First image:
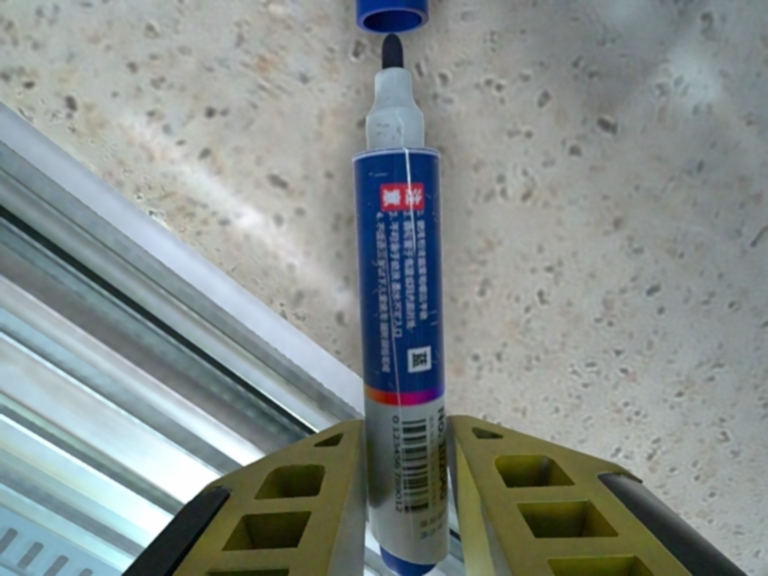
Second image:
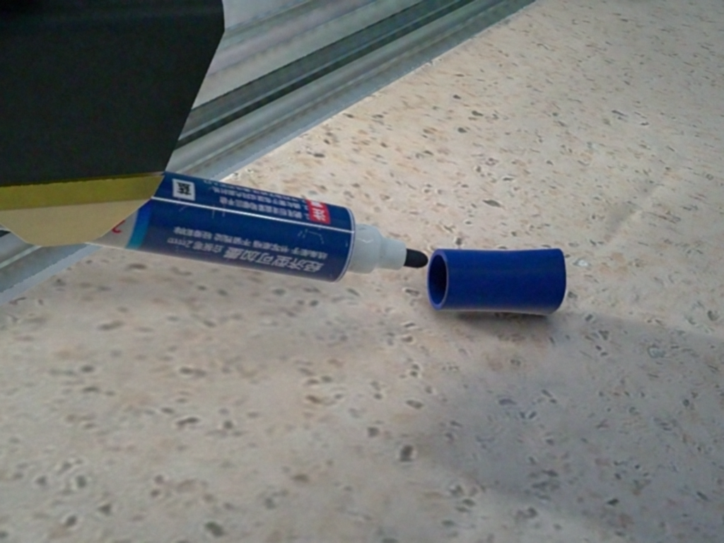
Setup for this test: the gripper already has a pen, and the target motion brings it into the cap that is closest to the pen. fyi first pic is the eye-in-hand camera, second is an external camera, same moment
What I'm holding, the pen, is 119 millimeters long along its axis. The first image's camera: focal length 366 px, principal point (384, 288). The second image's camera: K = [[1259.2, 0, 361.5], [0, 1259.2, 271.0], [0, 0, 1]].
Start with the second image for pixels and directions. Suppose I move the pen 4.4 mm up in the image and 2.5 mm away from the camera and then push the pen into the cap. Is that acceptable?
Not yet. That move goes the wrong way. Swing the pen's rear end 8° down in the image and 6° away from the camera, pivoting on its leading end. Move the pen 4.4 mm down in the image and 2.5 mm away from the camera. Then guide it straight in.
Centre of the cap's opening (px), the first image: (392, 22)
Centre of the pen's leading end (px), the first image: (391, 33)
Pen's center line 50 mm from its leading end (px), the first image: (400, 278)
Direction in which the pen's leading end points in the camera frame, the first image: [-0.04, -0.99, -0.15]
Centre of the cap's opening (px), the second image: (437, 279)
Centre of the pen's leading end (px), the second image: (428, 261)
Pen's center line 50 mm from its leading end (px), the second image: (236, 226)
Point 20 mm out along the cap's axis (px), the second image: (361, 277)
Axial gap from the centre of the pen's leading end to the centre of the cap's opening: 3.6 mm
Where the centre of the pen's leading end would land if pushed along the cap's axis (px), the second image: (441, 261)
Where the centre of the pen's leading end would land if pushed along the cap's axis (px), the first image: (390, 12)
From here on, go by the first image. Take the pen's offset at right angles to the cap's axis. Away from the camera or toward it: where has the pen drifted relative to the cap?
Toward it
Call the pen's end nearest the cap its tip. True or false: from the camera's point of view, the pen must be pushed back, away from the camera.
True
